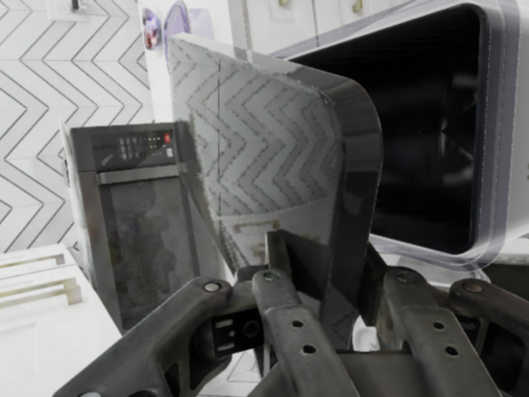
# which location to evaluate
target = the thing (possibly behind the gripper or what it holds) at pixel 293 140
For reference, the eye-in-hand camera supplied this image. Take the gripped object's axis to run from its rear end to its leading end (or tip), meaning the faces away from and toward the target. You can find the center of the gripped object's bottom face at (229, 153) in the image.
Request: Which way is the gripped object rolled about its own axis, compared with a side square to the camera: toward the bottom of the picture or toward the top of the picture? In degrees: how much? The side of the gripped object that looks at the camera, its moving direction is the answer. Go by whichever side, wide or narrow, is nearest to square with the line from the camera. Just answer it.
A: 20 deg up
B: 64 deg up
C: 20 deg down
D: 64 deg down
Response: C
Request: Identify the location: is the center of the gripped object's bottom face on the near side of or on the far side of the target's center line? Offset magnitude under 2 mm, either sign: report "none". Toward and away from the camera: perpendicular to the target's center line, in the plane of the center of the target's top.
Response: near side
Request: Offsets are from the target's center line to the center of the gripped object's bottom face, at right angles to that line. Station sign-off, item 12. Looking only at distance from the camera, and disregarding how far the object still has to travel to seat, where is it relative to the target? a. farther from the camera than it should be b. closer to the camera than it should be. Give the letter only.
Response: b
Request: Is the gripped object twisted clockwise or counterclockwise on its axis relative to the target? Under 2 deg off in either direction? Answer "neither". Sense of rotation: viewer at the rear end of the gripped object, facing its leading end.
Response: clockwise
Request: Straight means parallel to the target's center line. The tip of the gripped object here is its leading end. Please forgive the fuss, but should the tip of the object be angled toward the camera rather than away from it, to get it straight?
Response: No
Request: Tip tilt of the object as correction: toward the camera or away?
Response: As correction, the tip should be tilted 10° away from the camera.
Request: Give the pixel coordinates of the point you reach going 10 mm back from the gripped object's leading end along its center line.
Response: (214, 155)
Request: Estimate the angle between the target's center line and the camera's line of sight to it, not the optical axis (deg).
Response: 55 deg
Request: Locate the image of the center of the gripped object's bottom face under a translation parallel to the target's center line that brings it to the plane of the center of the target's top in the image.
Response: (303, 146)
